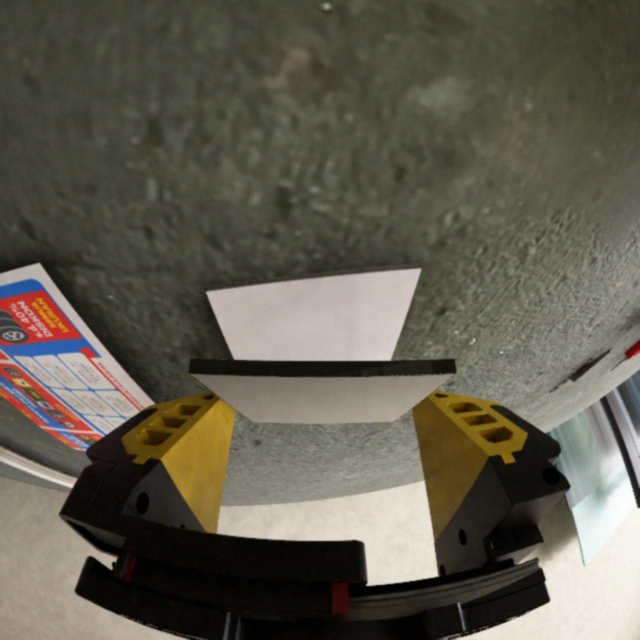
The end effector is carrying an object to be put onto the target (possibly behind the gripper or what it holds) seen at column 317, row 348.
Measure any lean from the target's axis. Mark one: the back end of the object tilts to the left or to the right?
left
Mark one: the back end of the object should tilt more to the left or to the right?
right
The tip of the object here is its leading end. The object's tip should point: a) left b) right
a
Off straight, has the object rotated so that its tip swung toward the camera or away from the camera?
Toward the camera
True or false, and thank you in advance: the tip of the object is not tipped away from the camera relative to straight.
True
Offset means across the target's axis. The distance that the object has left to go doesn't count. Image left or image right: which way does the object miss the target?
Image left
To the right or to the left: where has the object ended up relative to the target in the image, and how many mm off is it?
To the left, 0.9 mm
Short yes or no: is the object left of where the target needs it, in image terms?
Yes
